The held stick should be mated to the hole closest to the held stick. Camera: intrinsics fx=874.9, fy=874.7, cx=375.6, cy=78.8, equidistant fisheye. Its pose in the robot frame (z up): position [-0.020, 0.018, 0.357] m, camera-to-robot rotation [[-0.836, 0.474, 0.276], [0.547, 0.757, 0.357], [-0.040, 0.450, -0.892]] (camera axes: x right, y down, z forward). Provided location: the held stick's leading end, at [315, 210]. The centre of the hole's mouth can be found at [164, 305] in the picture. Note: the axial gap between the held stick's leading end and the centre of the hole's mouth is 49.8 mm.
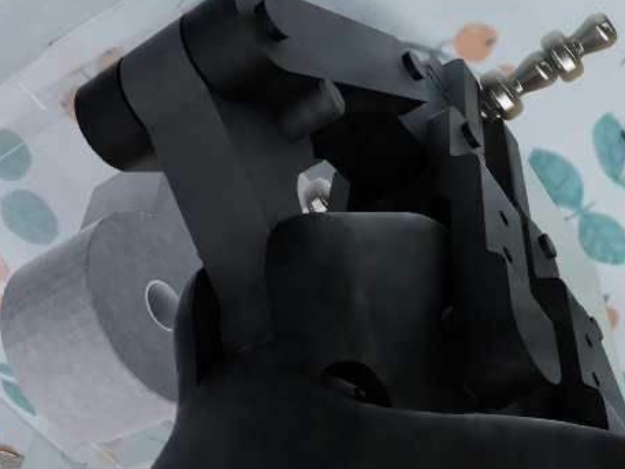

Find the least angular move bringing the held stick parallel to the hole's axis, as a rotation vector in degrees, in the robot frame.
[0, 8, 0]
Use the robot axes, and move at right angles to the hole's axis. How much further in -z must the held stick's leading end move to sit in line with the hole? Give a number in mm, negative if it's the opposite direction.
-1.6
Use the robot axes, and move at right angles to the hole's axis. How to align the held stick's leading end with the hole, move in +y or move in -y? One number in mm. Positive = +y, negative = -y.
3.9
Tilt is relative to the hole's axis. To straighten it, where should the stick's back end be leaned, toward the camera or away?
It should be leaned toward the camera.
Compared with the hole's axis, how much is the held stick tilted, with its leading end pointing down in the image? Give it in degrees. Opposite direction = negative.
4
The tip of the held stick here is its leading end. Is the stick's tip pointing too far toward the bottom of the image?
Yes
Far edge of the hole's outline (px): [177, 299]
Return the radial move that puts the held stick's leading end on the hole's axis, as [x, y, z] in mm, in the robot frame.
[0.0, 3.9, 1.6]
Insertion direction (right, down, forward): [-0.84, 0.47, 0.28]
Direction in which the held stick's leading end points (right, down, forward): [-0.83, 0.54, 0.15]
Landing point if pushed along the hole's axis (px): [156, 291]
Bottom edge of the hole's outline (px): [176, 328]
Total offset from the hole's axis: 4.3 mm
